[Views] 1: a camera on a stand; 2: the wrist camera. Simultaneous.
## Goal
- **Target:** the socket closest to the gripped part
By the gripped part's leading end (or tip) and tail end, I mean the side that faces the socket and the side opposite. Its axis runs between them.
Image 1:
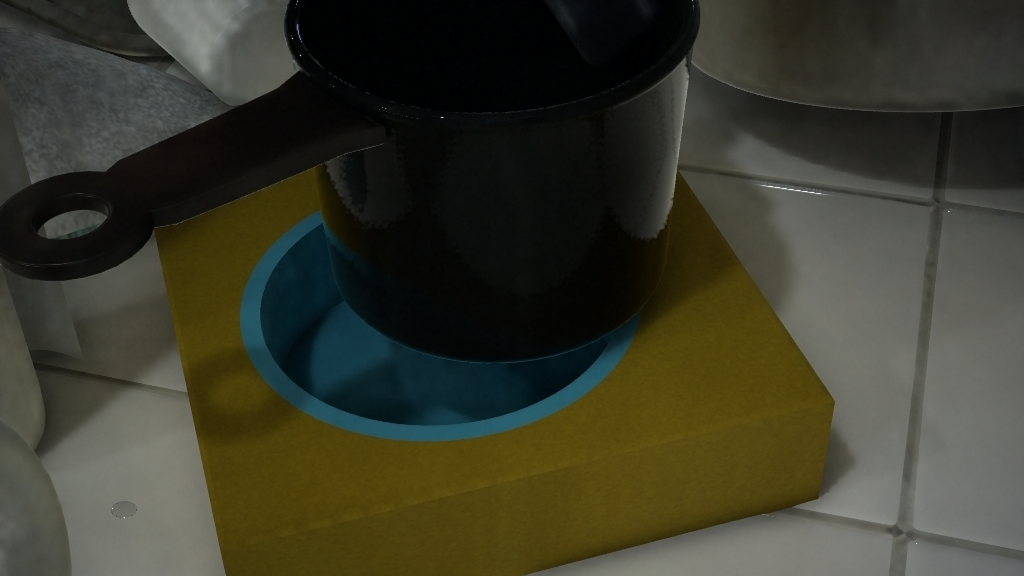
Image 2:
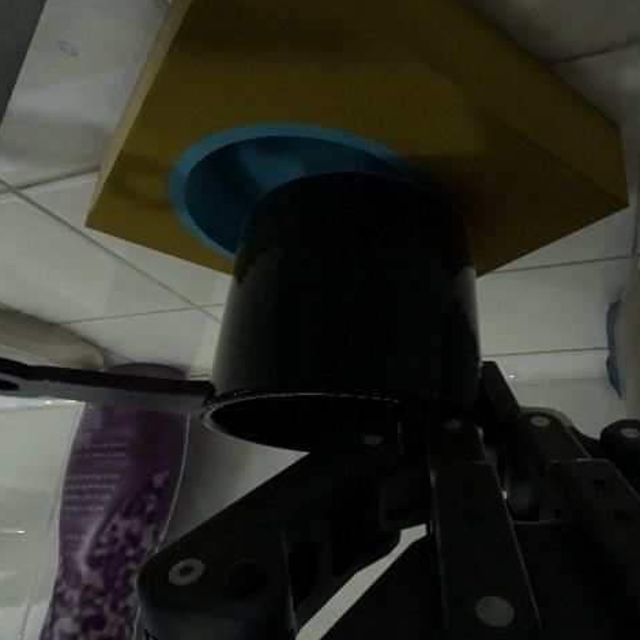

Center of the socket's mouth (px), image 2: [312, 221]
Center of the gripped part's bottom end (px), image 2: [359, 238]
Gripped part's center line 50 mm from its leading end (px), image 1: [491, 56]
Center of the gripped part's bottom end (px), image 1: [499, 260]
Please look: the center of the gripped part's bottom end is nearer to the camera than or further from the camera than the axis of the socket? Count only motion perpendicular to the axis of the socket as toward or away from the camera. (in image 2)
Further
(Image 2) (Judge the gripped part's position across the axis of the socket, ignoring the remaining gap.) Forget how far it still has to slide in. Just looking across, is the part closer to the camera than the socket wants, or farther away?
farther away
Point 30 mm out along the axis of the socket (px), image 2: [302, 311]
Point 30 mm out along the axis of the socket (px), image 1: [433, 181]
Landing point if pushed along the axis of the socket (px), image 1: [499, 268]
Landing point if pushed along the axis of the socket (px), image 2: [359, 232]
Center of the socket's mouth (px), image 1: [441, 296]
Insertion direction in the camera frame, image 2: [0.05, -0.94, 0.35]
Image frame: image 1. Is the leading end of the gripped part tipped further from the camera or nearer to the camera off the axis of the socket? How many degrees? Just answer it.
Nearer, 0.8°
